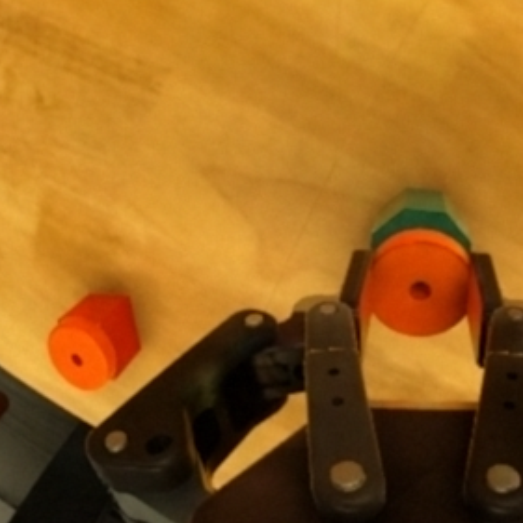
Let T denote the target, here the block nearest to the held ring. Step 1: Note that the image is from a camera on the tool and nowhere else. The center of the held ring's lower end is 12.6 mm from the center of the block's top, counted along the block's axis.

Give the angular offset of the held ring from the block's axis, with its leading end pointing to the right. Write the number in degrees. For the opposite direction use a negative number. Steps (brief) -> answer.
Leading end at (420, 278)
10 mm back along its center line: (420, 292)
If it were straight, that would be at (420, 289)
The difference has a component of 0.4 px to the left
At about 3.02 px/mm, that's 0.4 / 3.02 = 0.1 mm
Its tail end leans asin(0.1 / 10) = 1° that way, so its leading end points to the right
So: 1

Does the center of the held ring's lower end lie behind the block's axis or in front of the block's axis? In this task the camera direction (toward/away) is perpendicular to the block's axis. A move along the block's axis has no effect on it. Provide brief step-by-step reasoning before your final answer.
Leading end at (420, 278), block at (420, 258)
Gap along the axis ≈ 12.6 mm
Pushed straight on, it lands at (420, 265)
Its miss has a component of 6.4 px away from the viewer
Scale that way ≈ 2.52 px/mm
Offset = 6.4 / 2.52 = 2.5 mm
So: Behind

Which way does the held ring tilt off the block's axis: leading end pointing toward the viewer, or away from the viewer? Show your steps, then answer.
If it were straight, the held ring would be seen about 22° from end-on
It's seen about 28° from end-on
Its tail end leans 28 - 22 = 6° away from the viewer, so its leading end points toward the viewer
So: Toward

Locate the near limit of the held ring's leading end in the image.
(419, 229)
